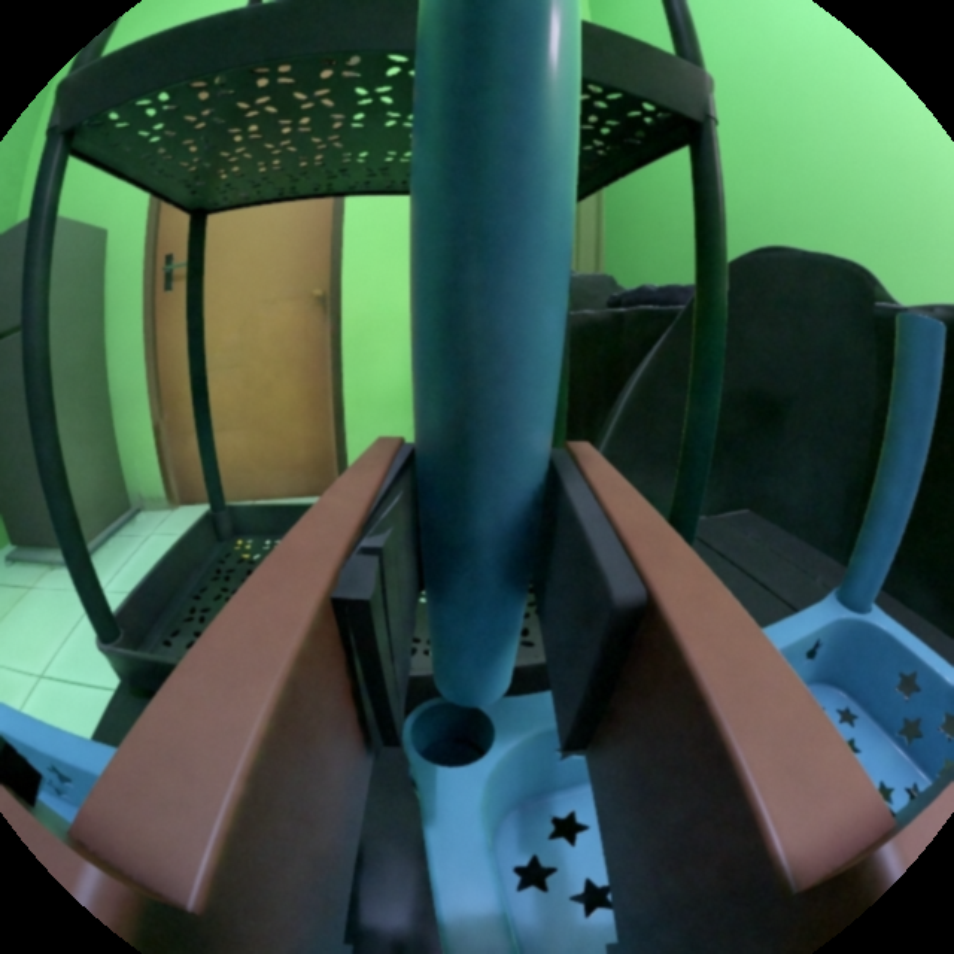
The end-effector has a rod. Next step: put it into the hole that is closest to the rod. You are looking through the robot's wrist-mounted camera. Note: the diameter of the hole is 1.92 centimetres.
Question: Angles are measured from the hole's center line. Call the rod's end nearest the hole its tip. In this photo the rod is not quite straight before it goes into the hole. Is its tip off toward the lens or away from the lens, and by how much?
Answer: Away from the lens, 8.3°

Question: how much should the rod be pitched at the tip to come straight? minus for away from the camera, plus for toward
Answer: +8.3°

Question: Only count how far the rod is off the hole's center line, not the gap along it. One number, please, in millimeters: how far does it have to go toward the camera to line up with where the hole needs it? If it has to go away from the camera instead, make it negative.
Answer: +8.4 mm

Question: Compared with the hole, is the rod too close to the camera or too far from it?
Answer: Too far

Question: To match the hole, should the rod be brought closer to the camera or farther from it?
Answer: Closer

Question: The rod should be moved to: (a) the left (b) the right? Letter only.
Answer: a

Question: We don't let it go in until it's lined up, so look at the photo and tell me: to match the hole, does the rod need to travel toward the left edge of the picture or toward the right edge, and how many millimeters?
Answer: Toward the left edge, 4.6 mm
